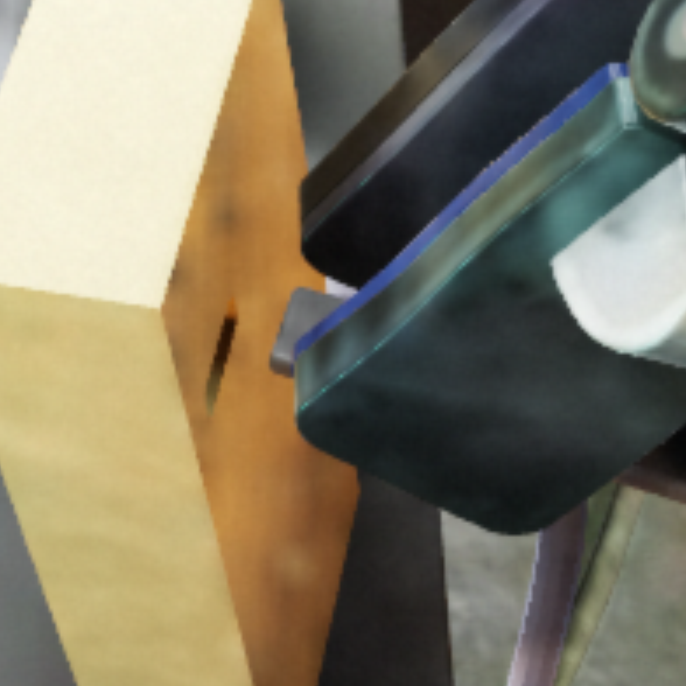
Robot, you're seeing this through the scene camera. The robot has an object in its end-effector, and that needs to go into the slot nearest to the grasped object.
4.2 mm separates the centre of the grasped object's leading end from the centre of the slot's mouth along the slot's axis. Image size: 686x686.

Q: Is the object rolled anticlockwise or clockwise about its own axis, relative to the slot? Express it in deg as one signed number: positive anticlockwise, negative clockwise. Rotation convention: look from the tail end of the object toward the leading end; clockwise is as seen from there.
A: -9
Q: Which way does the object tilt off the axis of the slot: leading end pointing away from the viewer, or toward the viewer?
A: toward
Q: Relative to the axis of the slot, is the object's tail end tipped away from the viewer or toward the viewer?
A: away
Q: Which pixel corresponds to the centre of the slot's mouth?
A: (221, 355)
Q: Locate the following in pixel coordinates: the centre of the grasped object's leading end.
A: (279, 326)
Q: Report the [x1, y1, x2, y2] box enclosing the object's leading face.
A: [264, 279, 293, 374]
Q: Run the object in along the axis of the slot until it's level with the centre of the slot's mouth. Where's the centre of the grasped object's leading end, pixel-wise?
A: (225, 317)
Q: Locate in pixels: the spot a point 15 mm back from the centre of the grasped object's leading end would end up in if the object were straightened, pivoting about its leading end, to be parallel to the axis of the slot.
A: (481, 356)
